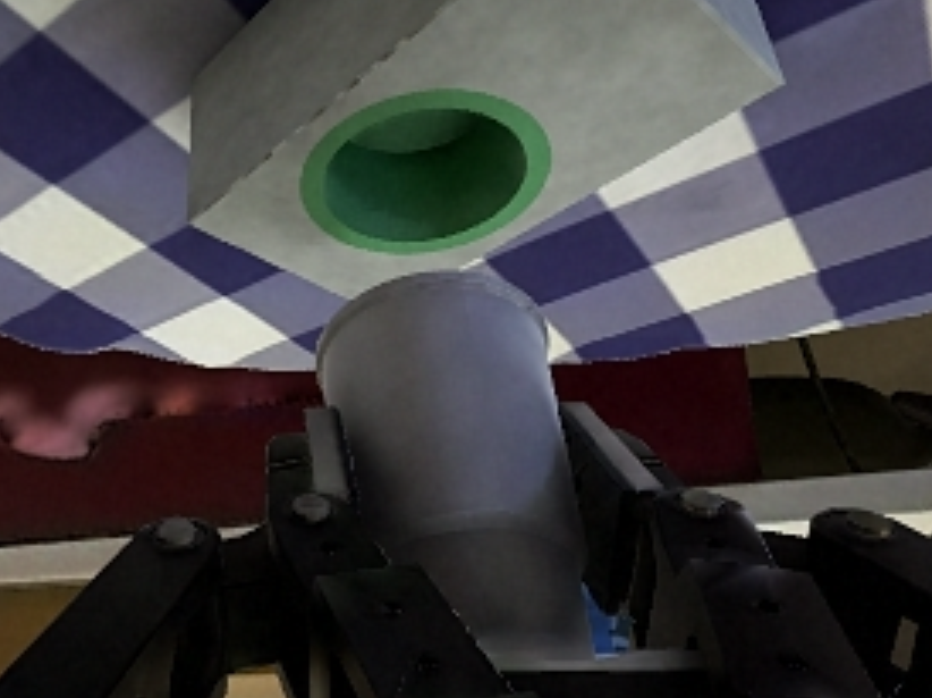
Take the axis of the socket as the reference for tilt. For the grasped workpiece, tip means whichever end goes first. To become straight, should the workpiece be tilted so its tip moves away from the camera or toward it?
It should be tilted so its tip moves toward the camera.
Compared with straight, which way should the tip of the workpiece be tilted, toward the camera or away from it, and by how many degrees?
Toward the camera, 12°
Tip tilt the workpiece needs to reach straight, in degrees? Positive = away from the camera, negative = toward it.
-12°
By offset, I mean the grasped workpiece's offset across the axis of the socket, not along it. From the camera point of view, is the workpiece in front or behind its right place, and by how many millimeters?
In front, 7 mm
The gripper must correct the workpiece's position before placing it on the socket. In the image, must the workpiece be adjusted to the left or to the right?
To the right
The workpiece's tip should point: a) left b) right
b
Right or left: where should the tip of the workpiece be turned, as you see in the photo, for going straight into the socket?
right
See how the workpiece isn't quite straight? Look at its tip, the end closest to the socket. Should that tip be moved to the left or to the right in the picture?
Right
